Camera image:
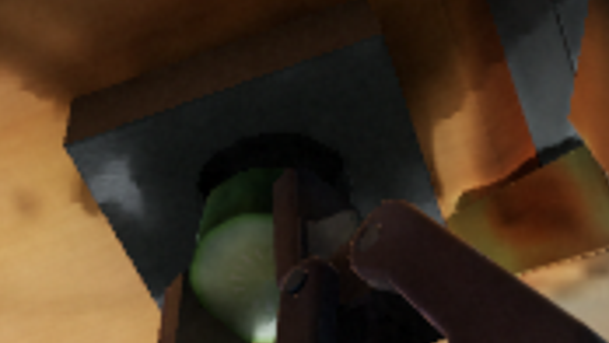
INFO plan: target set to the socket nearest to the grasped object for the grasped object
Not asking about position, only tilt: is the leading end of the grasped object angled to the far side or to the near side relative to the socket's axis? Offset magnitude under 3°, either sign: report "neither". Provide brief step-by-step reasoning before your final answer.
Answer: Leading end at (271, 231)
10 mm back along its center line: (269, 254)
If it were straight, that would be at (276, 260)
The difference has a component of 5.8 px to the near side
At about 3.15 px/mm, that's 5.8 / 3.15 = 1.8 mm
Its back end leans asin(1.8 / 10) = 10° that way, so its leading end points to the far side
=> Far side
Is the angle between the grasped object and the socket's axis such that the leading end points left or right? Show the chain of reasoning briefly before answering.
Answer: Leading end at (271, 231)
10 mm back along its center line: (269, 254)
If it were straight, that would be at (276, 260)
The difference has a component of 5.9 px left
At about 4.21 px/mm, that's 5.9 / 4.21 = 1.4 mm
Its back end leans asin(1.4 / 10) = 8° that way, so its leading end points right
=> Right
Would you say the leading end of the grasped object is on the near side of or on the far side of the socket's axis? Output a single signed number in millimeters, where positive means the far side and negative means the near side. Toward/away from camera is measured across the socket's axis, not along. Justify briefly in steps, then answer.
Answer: Leading end at (271, 231), socket at (273, 196)
Gap along the axis ≈ 6.7 mm
Pushed straight in, it lands at (269, 213)
Its miss has a component of 15.8 px to the far side
Scale that way ≈ 3.06 px/mm
Offset = 15.8 / 3.06 = 5.2 mm
=> 5.2
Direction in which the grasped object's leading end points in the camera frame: [0.05, -0.30, 0.95]
